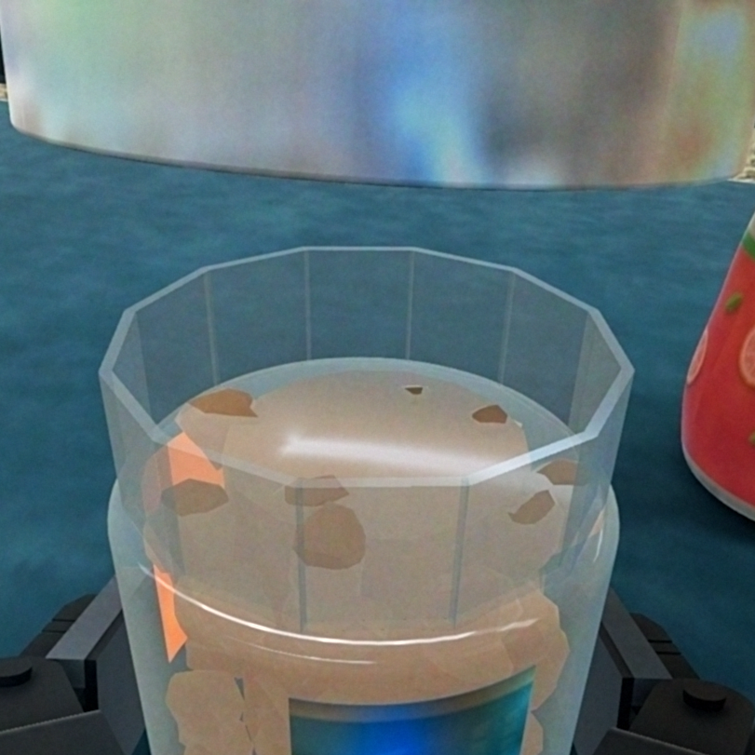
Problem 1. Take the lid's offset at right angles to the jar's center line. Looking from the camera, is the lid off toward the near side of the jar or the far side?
Near side

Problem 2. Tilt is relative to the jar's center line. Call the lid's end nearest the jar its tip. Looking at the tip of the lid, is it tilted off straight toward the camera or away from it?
Toward

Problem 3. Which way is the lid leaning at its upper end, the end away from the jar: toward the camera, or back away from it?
Back away from it

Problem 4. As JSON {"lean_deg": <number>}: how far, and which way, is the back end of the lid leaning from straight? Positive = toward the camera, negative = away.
{"lean_deg": -9}
